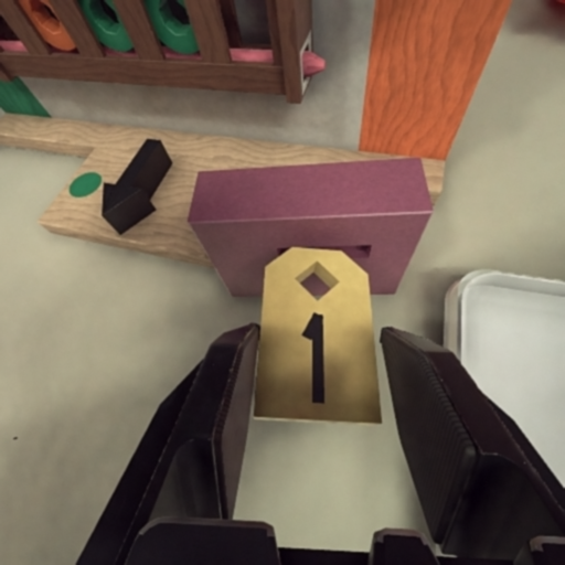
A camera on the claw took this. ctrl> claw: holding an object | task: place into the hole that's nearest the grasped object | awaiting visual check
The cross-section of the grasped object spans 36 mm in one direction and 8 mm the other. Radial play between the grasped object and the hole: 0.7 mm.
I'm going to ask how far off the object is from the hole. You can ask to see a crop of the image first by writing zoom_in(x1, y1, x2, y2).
zoom_in(150, 170, 500, 520)
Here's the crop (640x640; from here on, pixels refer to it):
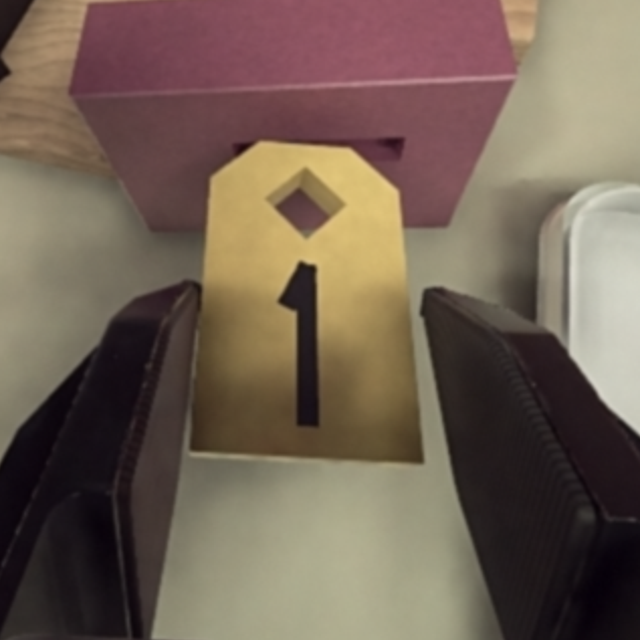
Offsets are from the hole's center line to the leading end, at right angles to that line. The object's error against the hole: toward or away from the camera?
Toward
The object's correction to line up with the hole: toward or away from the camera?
Away
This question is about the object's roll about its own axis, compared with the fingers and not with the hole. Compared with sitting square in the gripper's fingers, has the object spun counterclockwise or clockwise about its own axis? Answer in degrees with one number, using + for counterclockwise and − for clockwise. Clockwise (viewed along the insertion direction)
-5
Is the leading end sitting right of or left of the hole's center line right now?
Left
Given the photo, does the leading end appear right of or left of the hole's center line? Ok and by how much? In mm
3.2 mm left
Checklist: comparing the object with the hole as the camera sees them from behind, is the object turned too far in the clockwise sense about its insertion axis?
Yes
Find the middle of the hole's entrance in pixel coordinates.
[317, 152]
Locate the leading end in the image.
[302, 154]
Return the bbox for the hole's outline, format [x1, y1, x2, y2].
[231, 137, 405, 165]
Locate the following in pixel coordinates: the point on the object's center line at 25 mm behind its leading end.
[302, 269]
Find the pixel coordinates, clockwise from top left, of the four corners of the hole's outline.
[231, 143], [405, 137], [400, 160], [237, 165]
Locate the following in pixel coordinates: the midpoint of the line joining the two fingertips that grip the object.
[303, 308]
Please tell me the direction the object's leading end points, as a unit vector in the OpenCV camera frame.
[0.04, -0.88, 0.47]
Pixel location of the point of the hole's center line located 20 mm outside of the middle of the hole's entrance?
[319, 233]
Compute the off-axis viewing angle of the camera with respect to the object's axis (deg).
57
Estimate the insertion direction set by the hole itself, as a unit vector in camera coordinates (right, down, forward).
[0.04, -0.88, 0.46]
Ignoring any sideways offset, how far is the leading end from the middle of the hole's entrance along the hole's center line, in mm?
7.4 mm
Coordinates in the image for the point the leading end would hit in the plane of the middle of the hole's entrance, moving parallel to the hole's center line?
[301, 124]
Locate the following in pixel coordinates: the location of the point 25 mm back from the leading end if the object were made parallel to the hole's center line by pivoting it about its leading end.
[303, 270]
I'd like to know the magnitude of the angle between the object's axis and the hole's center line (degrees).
0
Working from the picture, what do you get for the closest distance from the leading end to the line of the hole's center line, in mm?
11.1
